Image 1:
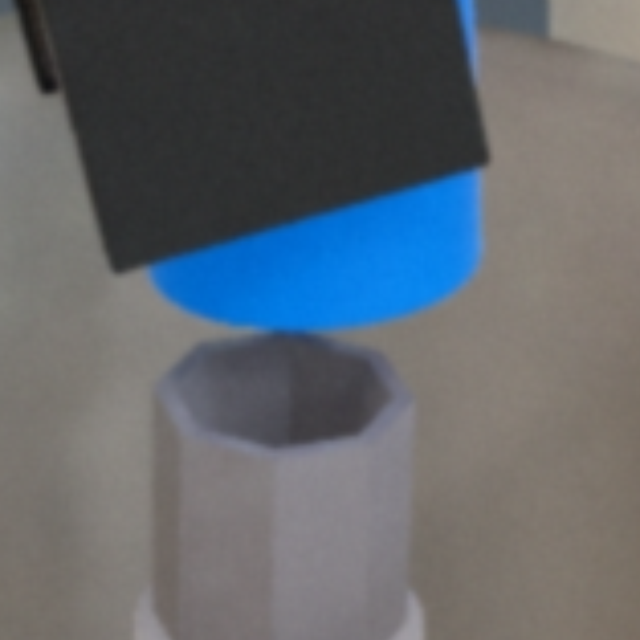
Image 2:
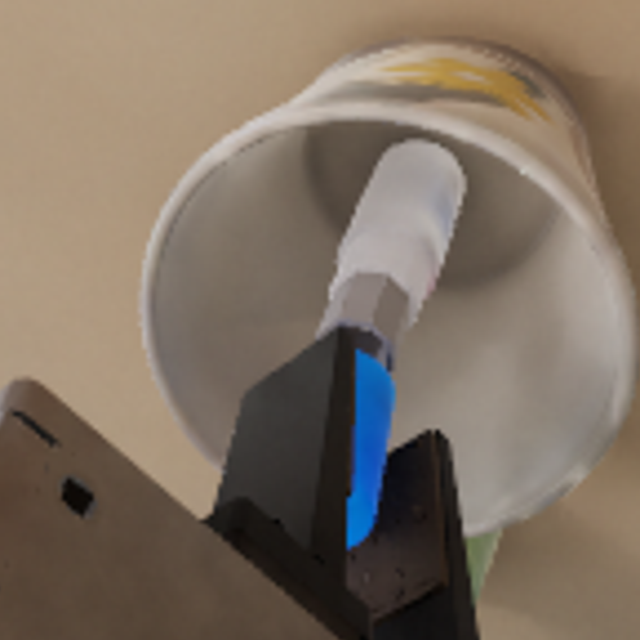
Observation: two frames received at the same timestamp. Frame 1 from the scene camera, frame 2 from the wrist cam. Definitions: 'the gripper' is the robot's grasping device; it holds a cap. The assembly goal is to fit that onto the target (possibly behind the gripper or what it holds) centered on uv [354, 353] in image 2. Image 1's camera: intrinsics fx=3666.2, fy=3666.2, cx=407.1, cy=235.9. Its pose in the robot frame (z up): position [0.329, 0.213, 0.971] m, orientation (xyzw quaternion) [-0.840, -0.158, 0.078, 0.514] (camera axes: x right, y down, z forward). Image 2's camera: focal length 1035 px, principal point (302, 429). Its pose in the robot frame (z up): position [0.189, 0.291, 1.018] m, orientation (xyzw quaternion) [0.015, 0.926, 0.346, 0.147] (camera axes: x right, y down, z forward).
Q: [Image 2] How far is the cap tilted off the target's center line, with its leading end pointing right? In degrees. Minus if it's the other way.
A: -5
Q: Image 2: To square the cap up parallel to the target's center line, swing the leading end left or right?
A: right
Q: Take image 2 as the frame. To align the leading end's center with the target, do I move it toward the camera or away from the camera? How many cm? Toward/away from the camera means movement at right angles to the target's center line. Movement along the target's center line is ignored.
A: 0.32 cm toward
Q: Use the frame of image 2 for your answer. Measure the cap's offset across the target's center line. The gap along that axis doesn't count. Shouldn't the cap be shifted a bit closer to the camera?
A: Yes
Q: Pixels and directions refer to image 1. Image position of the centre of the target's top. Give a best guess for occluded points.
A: (283, 391)
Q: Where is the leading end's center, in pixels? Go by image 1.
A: (314, 259)
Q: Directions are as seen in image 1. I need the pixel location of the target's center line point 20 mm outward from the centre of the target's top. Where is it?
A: (288, 143)
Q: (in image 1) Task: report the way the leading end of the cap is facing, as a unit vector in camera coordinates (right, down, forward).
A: [0.04, 0.91, 0.42]
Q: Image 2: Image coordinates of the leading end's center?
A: (341, 390)
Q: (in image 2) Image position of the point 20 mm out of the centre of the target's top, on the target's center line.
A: (332, 410)
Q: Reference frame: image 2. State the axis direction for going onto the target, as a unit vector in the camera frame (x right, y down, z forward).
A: [0.26, -0.65, 0.72]
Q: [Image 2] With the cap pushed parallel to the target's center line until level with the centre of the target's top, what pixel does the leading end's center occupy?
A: (351, 363)
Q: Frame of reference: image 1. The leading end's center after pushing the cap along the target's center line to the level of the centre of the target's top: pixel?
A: (312, 375)
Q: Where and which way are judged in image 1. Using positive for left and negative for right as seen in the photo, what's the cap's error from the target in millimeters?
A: -2.0 mm
